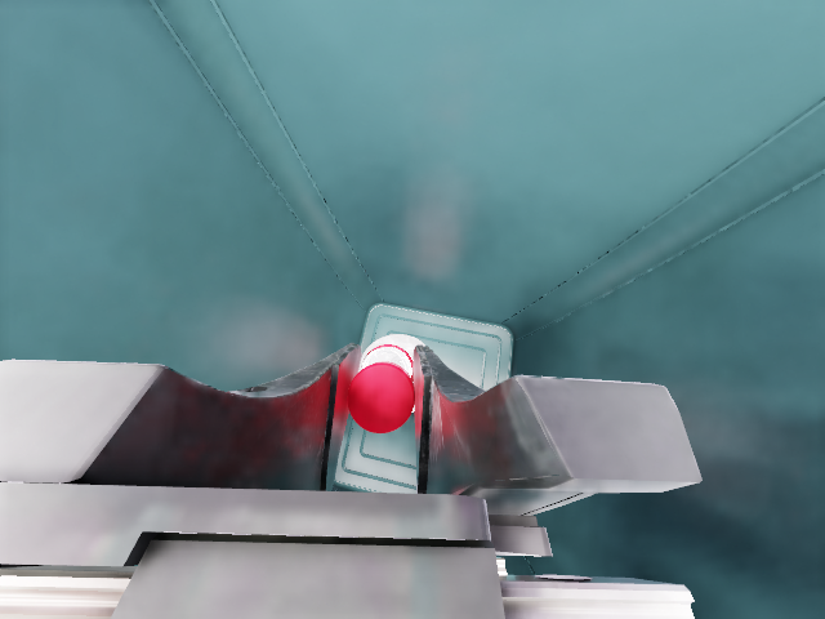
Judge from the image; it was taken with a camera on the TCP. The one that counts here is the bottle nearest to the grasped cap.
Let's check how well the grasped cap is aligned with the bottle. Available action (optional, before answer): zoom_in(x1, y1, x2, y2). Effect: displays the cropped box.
zoom_in(260, 300, 450, 490)
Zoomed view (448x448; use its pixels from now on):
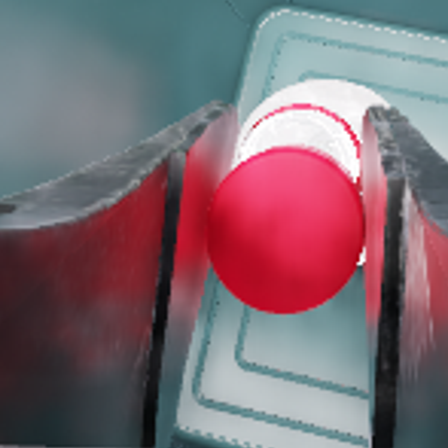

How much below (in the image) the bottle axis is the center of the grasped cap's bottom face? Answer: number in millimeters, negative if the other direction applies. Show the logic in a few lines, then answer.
Leading end at x=291, y=219, bottle at x=292, y=166
Gap along the axis ≈ 3.8 mm
Pushed straight on, it lands at x=294, y=218
Its miss has a component of 52.2 px toward the bottom of the picture
Scale that way ≈ 4.7 px/mm
Offset = 52.2 / 4.7 = 11.1 mm
Answer: 11.1
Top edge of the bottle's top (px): x=293, y=110
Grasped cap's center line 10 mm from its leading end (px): x=286, y=227
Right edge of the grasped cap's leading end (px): x=366, y=218
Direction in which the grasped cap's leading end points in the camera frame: [-0.01, 0.17, 0.99]
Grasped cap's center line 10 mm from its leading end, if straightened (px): x=284, y=222
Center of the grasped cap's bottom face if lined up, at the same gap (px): x=289, y=165
